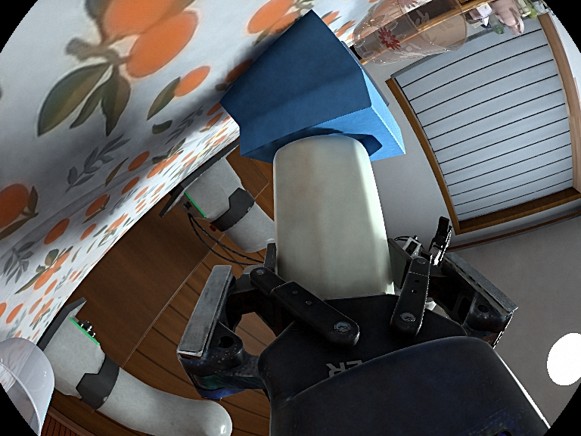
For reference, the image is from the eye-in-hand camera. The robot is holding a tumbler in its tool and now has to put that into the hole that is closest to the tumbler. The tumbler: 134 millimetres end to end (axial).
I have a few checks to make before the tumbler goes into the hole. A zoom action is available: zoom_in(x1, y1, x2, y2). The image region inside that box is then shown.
zoom_in(150, 30, 450, 330)
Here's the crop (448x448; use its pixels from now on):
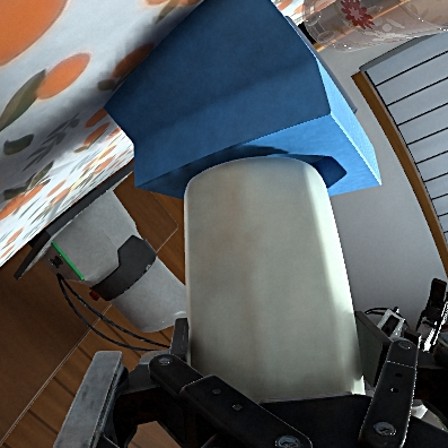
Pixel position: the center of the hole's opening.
[278, 181]
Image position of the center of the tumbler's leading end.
[251, 181]
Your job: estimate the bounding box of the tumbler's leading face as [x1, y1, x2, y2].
[186, 154, 317, 201]
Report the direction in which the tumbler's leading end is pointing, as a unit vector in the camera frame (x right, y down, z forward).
[-0.10, -0.99, 0.07]
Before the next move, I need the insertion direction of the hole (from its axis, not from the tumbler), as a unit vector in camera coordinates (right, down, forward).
[-0.09, -0.99, 0.07]
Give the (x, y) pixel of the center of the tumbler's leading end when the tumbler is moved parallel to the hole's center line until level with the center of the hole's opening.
[251, 176]
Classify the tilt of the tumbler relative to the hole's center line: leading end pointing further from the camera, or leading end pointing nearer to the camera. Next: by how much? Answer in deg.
0°
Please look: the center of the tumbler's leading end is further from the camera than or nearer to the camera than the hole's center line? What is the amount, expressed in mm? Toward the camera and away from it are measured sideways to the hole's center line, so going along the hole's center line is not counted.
Nearer, 13 mm
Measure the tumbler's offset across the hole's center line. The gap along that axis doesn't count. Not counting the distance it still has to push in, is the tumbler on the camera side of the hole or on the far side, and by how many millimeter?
On the camera side, 13 mm.
